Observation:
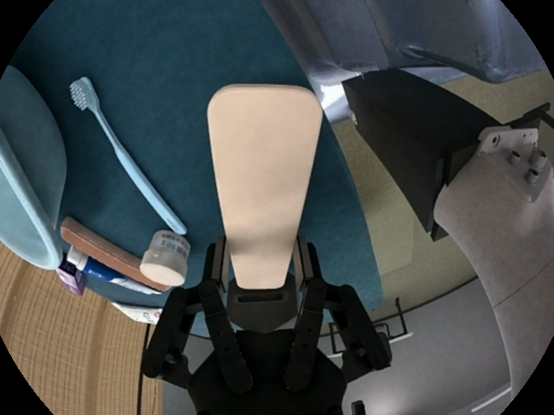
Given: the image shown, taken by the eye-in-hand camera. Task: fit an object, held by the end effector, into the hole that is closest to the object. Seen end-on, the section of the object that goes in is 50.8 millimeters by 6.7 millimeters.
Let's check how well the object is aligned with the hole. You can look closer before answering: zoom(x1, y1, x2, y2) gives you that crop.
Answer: zoom(170, 110, 380, 320)
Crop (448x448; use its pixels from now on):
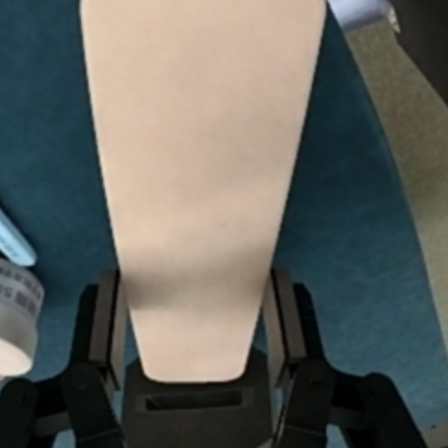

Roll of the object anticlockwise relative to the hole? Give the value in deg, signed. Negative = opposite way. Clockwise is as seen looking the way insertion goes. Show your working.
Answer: Across its leading end, its midline runs from (158, 377) to (229, 376)
Matched to the hole, that would run from (158, 376) to (229, 377)
So it's rolled about 2° anticlockwise
=> +2

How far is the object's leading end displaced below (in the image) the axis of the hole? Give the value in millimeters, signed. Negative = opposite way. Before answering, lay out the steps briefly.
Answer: Leading end at (193, 377), hole at (192, 401)
Gap along the axis ≈ 7.1 mm
Pushed straight in, it lands at (197, 382)
Its miss has a component of 19.1 px toward the top of the picture
Scale that way ≈ 1.71 px/mm
Offset = 19.1 / 1.71 = 11.2 mm
=> -11.2

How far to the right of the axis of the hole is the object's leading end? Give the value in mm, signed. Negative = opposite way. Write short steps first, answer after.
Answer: Leading end at (193, 377), hole at (192, 401)
Gap along the axis ≈ 7.1 mm
Pushed straight in, it lands at (197, 382)
Its miss has a component of 3.9 px to the right
Scale that way ≈ 1.81 px/mm
Offset = 3.9 / 1.81 = 2.2 mm
=> +2.2

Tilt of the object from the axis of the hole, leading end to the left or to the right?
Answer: Left

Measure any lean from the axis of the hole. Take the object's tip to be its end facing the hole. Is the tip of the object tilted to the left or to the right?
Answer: The tip is tilted to the left.

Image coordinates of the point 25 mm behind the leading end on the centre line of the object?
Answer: (194, 358)

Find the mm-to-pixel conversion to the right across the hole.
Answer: 1.8

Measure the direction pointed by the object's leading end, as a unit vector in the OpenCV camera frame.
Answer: [-0.07, 0.68, 0.73]
